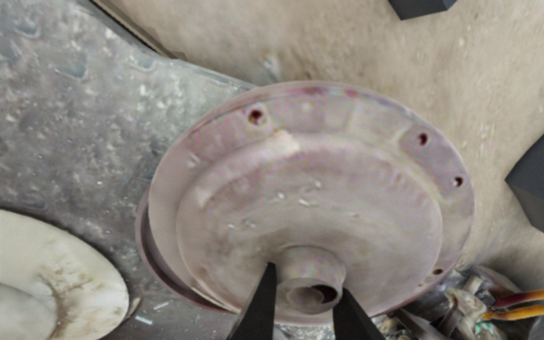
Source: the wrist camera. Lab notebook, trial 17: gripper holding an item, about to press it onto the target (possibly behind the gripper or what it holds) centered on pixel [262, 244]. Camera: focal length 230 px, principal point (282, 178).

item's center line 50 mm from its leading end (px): (305, 297)
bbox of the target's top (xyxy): [135, 132, 373, 314]
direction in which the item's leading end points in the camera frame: [0.05, -0.54, 0.84]
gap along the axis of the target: 25.0 mm
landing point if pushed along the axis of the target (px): (297, 209)
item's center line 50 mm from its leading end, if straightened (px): (321, 293)
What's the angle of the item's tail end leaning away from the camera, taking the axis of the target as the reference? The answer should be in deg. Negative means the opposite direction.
3
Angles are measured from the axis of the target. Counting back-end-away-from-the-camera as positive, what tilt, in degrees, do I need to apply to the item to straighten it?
-3 degrees
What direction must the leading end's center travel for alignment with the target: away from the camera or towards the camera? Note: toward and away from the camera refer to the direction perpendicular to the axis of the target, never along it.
away
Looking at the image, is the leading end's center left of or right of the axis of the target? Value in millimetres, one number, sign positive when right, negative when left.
33.8
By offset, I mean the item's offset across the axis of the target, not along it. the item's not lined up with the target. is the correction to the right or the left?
to the left
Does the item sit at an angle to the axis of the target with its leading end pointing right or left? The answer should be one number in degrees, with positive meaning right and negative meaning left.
10
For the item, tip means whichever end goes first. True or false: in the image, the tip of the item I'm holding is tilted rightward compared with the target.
True
